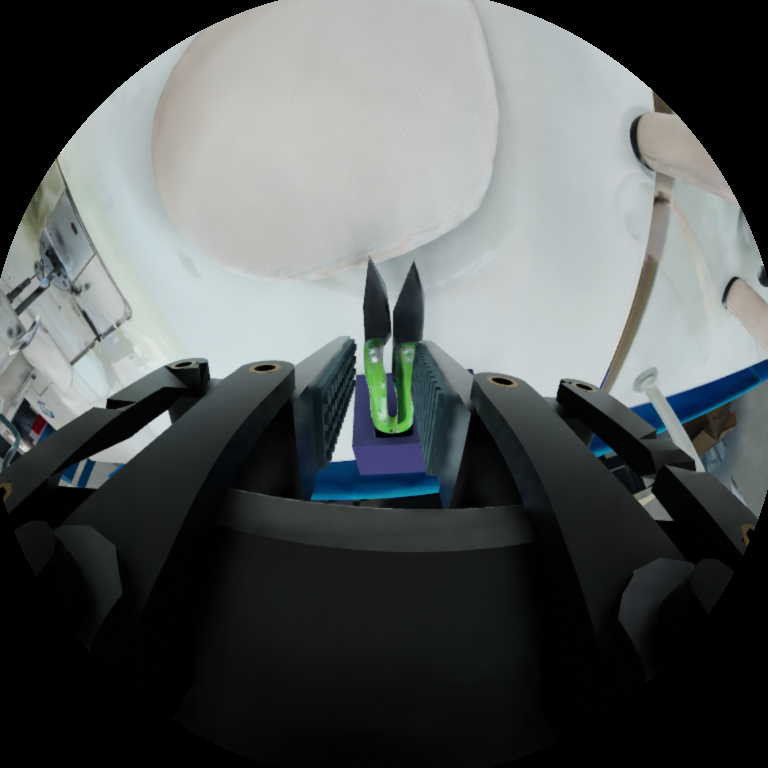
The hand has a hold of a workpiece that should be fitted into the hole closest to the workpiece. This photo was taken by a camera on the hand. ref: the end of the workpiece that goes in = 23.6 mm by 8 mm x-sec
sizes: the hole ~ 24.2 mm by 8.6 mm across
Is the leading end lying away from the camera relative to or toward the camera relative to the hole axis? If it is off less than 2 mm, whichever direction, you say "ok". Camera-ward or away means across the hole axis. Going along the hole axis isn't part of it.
ok

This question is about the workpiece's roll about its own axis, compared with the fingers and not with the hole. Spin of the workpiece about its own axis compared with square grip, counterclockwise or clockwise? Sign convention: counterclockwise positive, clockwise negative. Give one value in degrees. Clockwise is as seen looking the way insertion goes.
2

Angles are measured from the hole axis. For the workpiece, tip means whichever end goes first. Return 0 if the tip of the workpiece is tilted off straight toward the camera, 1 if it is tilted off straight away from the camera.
1
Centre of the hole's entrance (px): [393, 431]
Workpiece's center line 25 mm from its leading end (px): [392, 404]
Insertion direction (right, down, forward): [0.05, 0.68, 0.73]
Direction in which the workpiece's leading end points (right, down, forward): [0.05, 0.63, 0.78]
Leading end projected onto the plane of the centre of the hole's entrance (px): [393, 431]
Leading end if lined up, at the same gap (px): [393, 428]
